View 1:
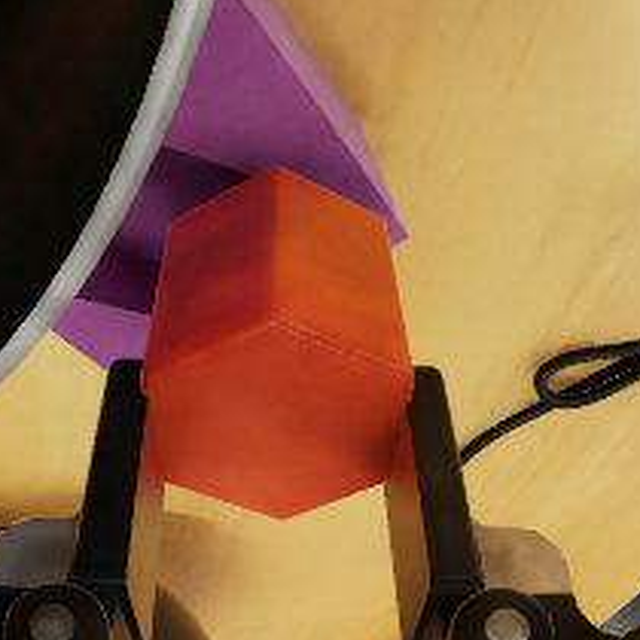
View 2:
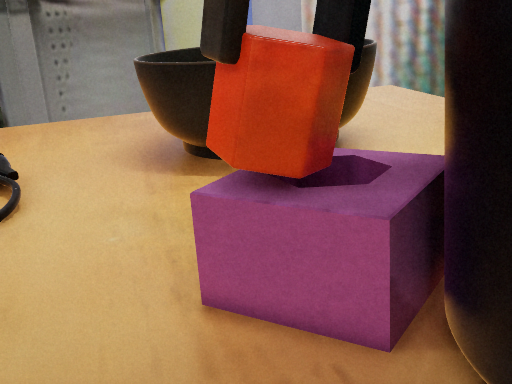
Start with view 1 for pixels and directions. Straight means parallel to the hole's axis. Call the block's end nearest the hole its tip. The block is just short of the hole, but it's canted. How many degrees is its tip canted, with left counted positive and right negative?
-9°
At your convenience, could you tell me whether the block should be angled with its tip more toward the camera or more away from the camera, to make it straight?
Toward
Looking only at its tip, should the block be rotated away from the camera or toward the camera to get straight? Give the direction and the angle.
Toward the camera, 9°
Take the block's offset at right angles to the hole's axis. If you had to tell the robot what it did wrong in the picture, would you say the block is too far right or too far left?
I'd say it's too far right.
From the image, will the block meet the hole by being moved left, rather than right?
Yes
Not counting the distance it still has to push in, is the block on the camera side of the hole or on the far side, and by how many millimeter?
On the far side, 5.4 mm.
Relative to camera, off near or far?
Far
